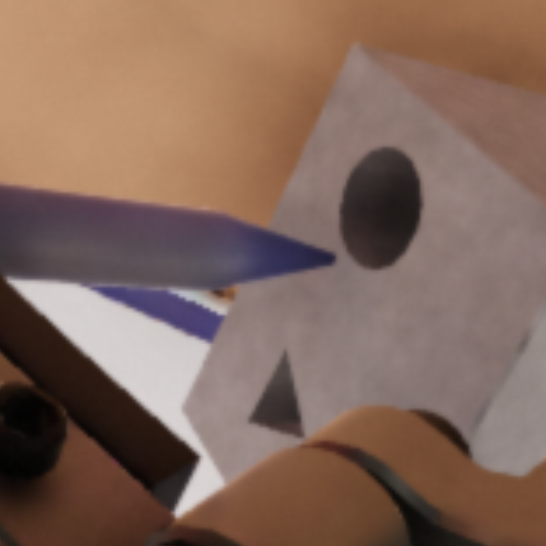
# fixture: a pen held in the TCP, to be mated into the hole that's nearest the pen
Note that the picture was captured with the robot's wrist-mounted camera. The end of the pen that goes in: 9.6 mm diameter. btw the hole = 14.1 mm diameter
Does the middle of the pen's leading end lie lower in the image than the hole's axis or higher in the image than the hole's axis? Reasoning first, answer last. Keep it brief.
Leading end at (332, 259), hole at (379, 208)
Gap along the axis ≈ 1.1 mm
Pushed straight in, it lands at (339, 259)
Its miss has a component of 56.7 px toward the bottom of the picture
Scale that way ≈ 8.57 px/mm
Offset = 56.7 / 8.57 = 6.6 mm
Answer: lower

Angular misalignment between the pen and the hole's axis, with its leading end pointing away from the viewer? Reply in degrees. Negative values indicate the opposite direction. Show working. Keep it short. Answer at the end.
If it were straight, the pen would be seen about 52° from end-on
It's seen about 56° from end-on
Its back end leans 56 - 52 = 4° away from the viewer, so its leading end points toward the viewer
Answer: -4

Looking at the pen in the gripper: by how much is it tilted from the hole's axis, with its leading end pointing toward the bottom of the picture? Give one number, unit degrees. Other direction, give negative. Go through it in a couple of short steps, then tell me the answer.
Leading end at (332, 259)
30 mm back along its center line: (93, 239)
If it were straight, that would be at (104, 227)
The difference has a component of 14.4 px toward the bottom of the picture
At about 9.56 px/mm, that's 14.4 / 9.56 = 1.5 mm
Its back end leans asin(1.5 / 30) = 3° that way, so its leading end points toward the top of the picture
Answer: -3

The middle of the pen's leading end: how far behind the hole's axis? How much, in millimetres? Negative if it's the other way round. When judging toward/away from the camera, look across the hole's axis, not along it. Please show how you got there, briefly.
Leading end at (332, 259), hole at (379, 208)
Gap along the axis ≈ 1.1 mm
Pushed straight in, it lands at (339, 259)
Its miss has a component of 32.3 px away from the viewer
Scale that way ≈ 5.47 px/mm
Offset = 32.3 / 5.47 = 5.9 mm
Answer: 5.9

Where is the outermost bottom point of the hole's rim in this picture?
(370, 270)

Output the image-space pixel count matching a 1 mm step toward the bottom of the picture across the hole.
8.7
